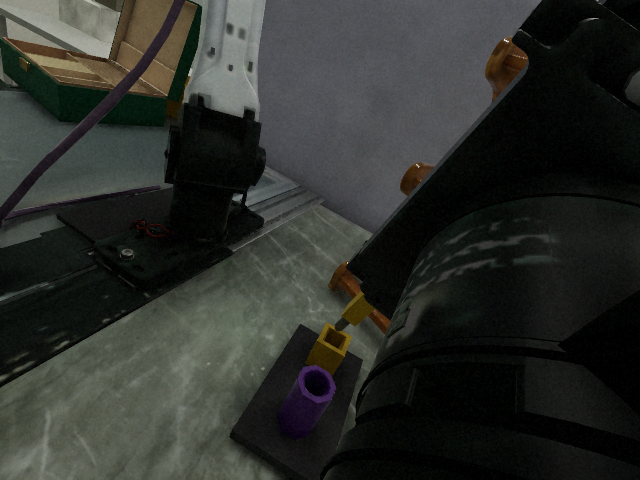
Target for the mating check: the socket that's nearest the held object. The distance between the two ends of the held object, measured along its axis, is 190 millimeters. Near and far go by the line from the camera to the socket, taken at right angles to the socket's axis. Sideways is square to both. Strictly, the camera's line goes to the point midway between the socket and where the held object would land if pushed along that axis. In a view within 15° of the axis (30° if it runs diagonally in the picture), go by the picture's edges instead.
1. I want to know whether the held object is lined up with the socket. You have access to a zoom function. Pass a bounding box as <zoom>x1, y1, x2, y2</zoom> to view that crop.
<zoom>290, 270, 390, 370</zoom>
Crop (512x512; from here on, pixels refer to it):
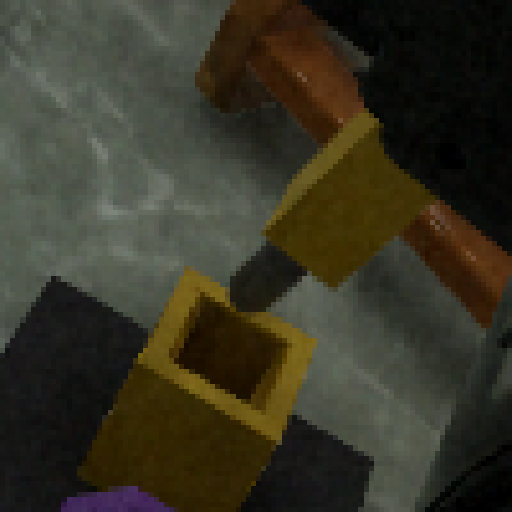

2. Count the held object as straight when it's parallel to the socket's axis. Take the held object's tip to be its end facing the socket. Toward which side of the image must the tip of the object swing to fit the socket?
Right

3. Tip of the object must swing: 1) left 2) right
2

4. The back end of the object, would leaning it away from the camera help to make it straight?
Yes

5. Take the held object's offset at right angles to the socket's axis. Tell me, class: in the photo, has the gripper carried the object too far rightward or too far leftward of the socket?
It has carried it too far leftward.

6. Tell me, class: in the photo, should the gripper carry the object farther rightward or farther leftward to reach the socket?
It should carry it farther rightward.

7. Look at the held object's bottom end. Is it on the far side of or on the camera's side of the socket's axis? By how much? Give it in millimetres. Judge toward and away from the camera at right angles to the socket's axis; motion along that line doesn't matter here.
1 mm to the far side
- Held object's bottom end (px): (242, 299)
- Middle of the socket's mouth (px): (231, 350)
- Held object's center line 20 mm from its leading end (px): (305, 240)
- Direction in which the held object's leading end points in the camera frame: [-0.46, 0.64, 0.61]
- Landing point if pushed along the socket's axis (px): (220, 338)
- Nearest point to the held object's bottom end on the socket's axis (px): (253, 310)
